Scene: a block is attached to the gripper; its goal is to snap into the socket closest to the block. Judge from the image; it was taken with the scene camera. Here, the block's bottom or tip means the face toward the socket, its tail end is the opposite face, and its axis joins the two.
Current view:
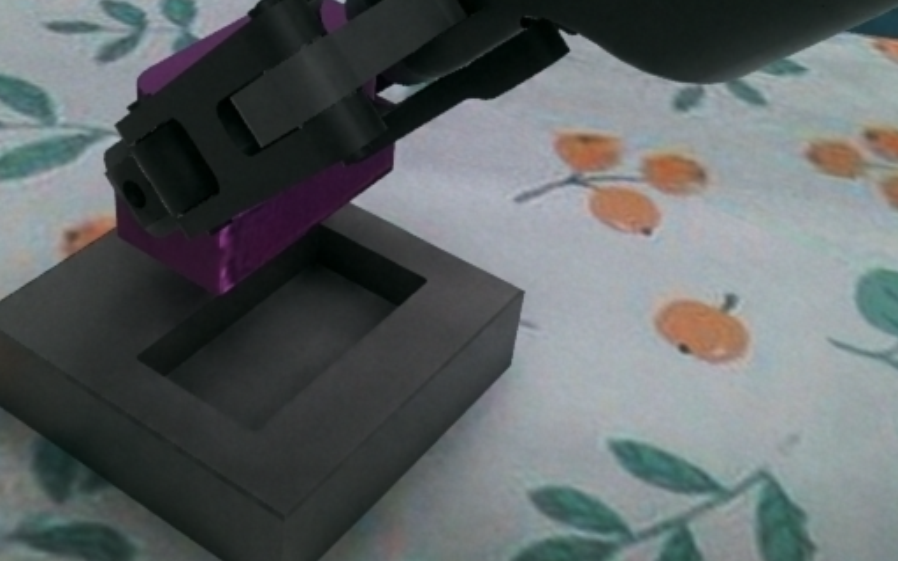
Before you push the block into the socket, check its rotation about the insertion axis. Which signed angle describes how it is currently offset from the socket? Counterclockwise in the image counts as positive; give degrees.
-2°
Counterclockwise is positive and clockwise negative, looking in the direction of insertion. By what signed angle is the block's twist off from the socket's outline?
-2°
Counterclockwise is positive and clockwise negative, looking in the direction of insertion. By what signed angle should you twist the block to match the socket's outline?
+2°
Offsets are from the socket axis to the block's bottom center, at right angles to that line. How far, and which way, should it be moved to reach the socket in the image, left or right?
8.0 mm right
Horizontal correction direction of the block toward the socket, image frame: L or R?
R
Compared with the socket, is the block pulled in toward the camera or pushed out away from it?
Pushed out
